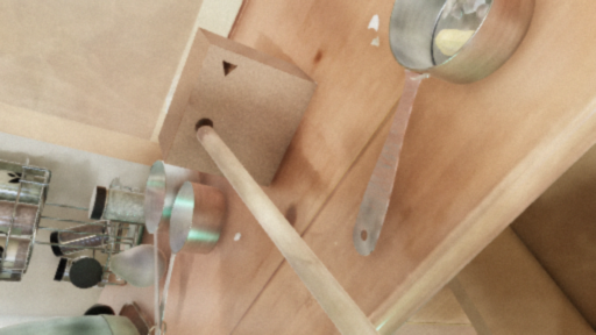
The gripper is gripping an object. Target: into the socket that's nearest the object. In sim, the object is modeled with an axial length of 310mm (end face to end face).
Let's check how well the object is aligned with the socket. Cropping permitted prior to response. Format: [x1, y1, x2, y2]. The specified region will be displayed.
[140, 70, 260, 190]
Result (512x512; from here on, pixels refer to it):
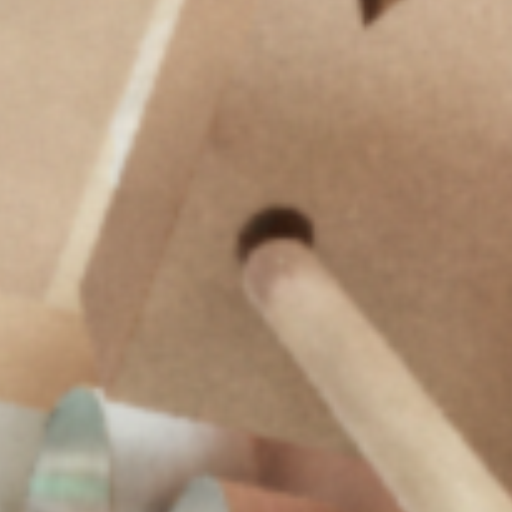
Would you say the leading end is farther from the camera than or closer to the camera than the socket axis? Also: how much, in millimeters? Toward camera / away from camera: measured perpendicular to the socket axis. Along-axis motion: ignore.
closer, 7.3 mm
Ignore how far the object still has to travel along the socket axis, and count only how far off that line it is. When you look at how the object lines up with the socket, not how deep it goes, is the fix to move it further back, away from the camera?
Yes
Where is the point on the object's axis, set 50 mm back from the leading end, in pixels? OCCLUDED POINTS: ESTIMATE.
(402, 435)
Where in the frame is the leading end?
(272, 263)
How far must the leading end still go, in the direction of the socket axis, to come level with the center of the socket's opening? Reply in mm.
19.7 mm
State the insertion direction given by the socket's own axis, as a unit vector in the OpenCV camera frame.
[-0.35, -0.49, 0.80]
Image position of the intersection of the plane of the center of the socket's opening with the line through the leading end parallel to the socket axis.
(249, 211)
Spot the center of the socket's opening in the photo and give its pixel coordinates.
(276, 244)
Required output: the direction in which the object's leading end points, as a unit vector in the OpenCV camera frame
[-0.50, -0.52, 0.69]
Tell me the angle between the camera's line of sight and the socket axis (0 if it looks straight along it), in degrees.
27°
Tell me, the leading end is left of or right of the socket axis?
left
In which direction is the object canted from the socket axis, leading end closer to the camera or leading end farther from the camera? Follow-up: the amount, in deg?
closer, 7°
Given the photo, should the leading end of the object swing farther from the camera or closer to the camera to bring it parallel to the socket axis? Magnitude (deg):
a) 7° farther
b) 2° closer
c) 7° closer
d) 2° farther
a
